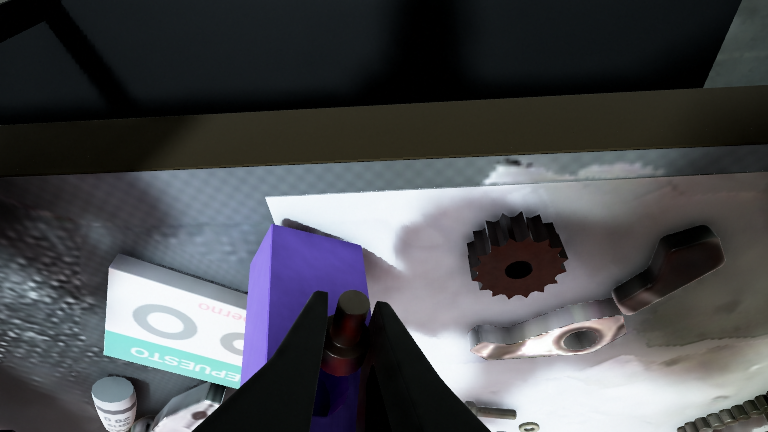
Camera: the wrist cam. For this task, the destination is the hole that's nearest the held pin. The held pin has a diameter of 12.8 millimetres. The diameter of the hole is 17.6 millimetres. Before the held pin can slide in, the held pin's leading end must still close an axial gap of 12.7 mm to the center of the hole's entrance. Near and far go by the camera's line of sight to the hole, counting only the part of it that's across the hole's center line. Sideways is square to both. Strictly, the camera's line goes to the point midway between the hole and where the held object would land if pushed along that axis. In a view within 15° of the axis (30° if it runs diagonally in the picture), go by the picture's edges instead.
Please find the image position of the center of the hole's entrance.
x=317, y=381
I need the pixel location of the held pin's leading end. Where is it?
x=339, y=352
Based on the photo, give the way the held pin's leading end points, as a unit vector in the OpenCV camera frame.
[-0.23, 0.77, 0.60]
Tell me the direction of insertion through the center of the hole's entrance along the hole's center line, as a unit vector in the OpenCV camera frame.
[-0.49, 0.64, 0.59]
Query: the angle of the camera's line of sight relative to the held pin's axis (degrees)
34°
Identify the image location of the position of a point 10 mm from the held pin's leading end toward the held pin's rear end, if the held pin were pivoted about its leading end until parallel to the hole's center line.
x=357, y=333
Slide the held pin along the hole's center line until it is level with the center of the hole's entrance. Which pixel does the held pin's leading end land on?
x=318, y=374
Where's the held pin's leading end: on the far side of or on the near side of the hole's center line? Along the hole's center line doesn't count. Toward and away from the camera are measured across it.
Far side
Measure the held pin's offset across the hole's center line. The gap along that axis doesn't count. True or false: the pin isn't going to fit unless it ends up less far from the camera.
True
